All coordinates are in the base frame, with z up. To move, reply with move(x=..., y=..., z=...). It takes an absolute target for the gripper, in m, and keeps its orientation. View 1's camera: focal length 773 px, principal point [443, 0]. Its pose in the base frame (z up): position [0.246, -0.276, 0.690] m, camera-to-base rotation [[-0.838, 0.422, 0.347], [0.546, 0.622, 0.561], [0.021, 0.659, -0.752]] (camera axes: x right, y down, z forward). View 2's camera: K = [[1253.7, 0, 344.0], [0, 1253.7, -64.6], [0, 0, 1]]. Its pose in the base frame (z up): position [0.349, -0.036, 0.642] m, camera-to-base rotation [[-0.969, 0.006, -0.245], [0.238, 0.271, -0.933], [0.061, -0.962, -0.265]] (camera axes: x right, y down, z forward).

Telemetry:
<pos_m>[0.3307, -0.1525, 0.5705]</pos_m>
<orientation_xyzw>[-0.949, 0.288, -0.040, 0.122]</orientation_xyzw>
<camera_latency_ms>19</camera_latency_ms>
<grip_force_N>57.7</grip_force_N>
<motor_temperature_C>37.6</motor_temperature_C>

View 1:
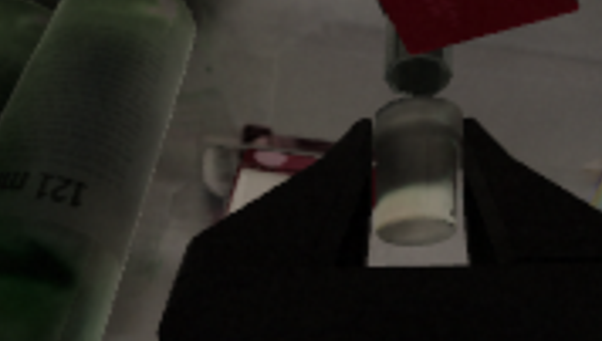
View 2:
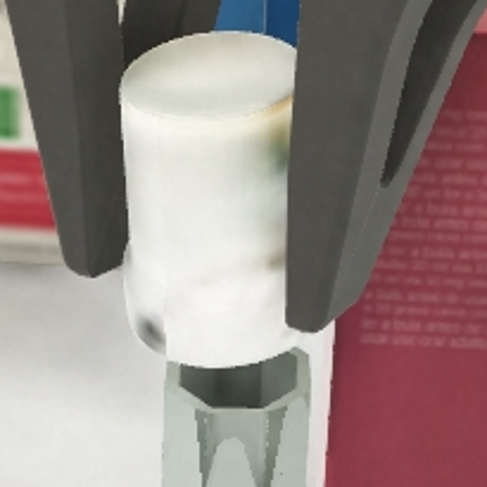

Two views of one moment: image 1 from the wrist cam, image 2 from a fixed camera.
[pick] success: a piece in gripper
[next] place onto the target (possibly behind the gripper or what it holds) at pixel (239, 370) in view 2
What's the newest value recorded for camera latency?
19 ms

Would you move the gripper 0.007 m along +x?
move(x=0.3377, y=-0.1525, z=0.5705)
